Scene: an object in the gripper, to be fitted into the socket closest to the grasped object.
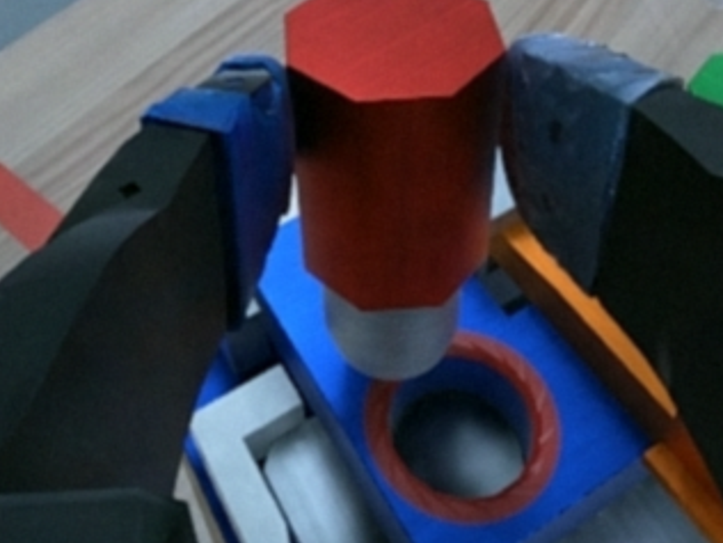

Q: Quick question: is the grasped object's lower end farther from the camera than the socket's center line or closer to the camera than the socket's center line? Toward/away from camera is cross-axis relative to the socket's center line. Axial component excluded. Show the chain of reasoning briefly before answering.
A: Leading end at (390, 328), socket at (460, 419)
Gap along the axis ≈ 9.8 mm
Pushed straight in, it lands at (391, 356)
Its miss has a component of 54.5 px farther from the camera
Scale that way ≈ 5.49 px/mm
Offset = 54.5 / 5.49 = 9.9 mm
=> Farther
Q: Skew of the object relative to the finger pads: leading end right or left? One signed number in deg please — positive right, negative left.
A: 0
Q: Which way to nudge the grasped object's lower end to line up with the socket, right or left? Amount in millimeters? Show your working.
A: Leading end at (390, 328), socket at (460, 419)
Gap along the axis ≈ 9.8 mm
Pushed straight in, it lands at (391, 356)
Its miss has a component of 72.7 px left
Scale that way ≈ 5.76 px/mm
Offset = 72.7 / 5.76 = 12.6 mm
=> 12.6 mm right
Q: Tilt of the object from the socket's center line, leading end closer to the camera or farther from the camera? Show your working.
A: Leading end at (390, 328)
50 mm back along its center line: (390, 108)
If it were straight, that would be at (390, 135)
The difference has a component of 28.5 px farther from the camera
At about 5.38 px/mm, that's 28.5 / 5.38 = 5.3 mm
Its top leans asin(5.3 / 50) = 6° that way, so its leading end points closer to the camera
=> Closer
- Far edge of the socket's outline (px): (461, 348)
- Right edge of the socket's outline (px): (538, 428)
